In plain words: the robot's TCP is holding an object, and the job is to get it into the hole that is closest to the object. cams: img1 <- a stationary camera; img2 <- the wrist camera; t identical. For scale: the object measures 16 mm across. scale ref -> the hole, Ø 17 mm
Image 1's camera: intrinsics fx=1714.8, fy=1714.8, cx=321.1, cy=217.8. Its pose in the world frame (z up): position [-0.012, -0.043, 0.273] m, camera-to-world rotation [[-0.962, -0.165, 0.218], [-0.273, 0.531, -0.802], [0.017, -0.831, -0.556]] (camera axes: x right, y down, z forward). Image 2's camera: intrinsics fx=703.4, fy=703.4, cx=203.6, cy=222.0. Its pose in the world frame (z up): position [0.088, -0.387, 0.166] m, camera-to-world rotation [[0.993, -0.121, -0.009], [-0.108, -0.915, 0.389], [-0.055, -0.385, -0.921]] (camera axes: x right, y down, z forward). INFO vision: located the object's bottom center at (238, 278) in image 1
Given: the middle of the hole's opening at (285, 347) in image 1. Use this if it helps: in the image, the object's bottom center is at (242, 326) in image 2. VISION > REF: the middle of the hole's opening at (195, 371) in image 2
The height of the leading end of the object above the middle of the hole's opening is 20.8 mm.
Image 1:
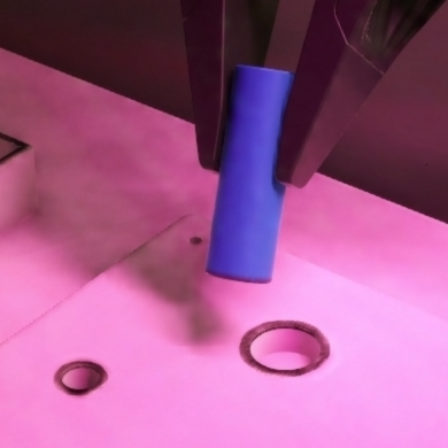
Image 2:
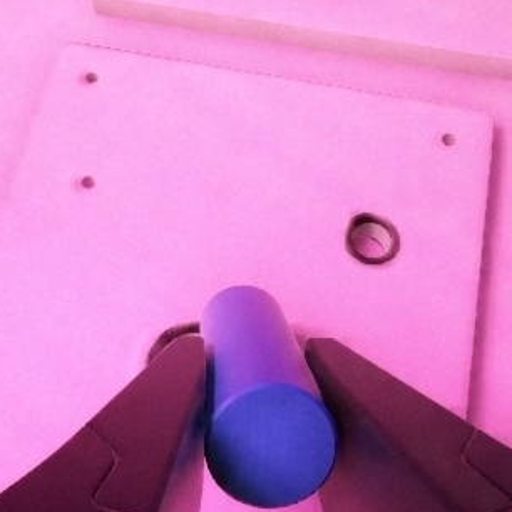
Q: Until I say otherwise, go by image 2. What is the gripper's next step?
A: Tilt the object's top 3.6° left and 31.0° toward the top of the picture, pivoting on its bottom. Move the object 10.3 mm left and 4.4 mm toward the bottom of the picture. Then guide it straight in.
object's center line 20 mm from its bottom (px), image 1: (250, 194)
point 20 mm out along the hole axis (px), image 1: (285, 280)
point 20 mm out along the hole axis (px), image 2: (188, 351)
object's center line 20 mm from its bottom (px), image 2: (251, 362)
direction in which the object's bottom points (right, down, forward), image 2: [-0.02, -0.15, 0.99]
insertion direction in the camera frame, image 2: [0.06, 0.38, 0.92]
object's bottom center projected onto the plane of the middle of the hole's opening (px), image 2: (243, 350)
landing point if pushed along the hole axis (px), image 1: (239, 347)
